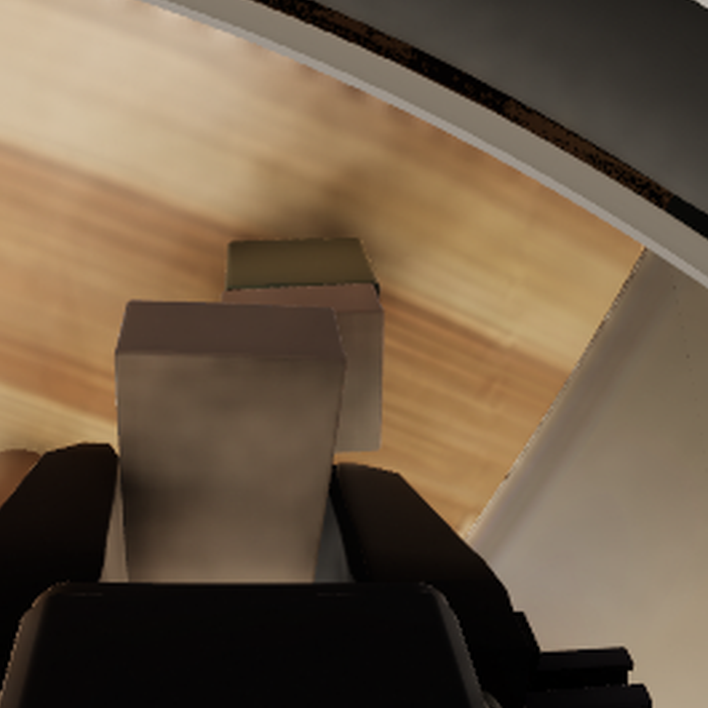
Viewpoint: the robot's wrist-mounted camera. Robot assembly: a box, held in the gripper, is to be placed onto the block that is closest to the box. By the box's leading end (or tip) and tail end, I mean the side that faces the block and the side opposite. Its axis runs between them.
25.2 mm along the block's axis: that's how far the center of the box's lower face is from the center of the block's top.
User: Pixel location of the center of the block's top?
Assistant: (304, 388)
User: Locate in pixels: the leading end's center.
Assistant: (222, 472)
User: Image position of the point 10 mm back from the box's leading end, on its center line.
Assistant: (222, 515)
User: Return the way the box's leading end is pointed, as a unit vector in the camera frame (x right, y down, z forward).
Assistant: [-0.03, -0.59, 0.80]
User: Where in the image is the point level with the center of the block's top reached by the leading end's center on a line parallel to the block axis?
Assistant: (225, 394)
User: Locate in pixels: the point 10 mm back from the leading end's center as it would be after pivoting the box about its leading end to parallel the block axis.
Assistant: (221, 510)
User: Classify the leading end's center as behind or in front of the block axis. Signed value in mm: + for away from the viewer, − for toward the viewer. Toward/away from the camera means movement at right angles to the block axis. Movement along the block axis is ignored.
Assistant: +0.4
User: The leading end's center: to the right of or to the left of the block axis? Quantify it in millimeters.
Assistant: left, 14.5 mm
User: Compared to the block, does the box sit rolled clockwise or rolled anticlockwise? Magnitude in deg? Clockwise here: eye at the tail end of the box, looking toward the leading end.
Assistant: clockwise, 6 deg
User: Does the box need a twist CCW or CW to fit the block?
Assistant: It needs a 6° twist CCW.
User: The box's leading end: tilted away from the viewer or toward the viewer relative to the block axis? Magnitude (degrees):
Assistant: toward, 5 deg
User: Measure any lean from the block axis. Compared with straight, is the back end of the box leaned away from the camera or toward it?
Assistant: Away from the camera
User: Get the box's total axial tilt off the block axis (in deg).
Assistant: 5 deg
